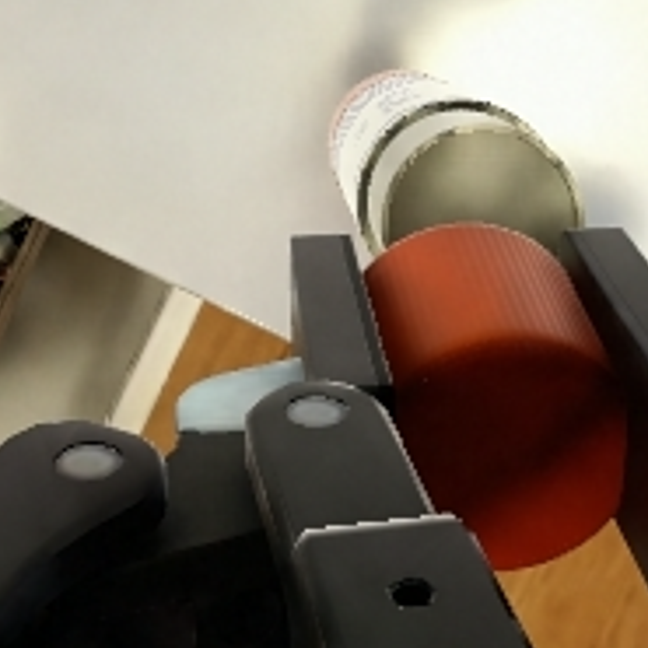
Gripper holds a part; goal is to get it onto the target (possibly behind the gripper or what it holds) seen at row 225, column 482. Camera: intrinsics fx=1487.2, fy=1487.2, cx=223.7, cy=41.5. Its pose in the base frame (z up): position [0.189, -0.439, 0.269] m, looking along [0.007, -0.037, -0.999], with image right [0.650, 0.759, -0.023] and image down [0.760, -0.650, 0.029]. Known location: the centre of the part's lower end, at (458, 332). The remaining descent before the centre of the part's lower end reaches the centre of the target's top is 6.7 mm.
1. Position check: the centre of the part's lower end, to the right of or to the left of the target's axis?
Left
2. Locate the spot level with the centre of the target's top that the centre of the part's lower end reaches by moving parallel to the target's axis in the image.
(450, 319)
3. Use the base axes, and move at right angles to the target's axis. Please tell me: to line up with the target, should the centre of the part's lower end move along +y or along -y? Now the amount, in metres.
+y, 0.0098 m
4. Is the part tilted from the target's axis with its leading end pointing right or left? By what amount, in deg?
Left, 3 deg
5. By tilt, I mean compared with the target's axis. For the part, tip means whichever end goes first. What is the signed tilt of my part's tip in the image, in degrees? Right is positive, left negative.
-3°
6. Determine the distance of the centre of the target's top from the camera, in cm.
17.5 cm
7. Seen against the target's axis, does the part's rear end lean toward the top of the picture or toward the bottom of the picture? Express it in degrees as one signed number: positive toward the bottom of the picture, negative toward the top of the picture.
17
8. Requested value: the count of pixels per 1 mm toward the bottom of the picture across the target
8.7
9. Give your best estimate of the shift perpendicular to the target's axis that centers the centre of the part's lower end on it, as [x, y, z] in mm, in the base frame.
[-5.9, 9.8, 0.0]
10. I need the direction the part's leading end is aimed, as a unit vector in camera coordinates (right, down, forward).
[-0.03, -0.33, 0.94]
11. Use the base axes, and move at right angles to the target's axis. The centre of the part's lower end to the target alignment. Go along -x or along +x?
-x
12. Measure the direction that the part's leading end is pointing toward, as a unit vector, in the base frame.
[-0.26, 0.15, -0.95]
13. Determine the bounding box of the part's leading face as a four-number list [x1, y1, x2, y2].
[337, 222, 580, 436]
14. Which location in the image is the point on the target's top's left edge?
(380, 225)
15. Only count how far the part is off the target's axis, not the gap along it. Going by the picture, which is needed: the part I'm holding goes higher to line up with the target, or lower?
higher
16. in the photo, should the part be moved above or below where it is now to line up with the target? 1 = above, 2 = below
1
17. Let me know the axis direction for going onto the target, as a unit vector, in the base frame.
[0.00, 0.00, -1.00]
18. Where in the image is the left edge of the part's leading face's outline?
(336, 335)
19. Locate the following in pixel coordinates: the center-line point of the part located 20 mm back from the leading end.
(496, 436)
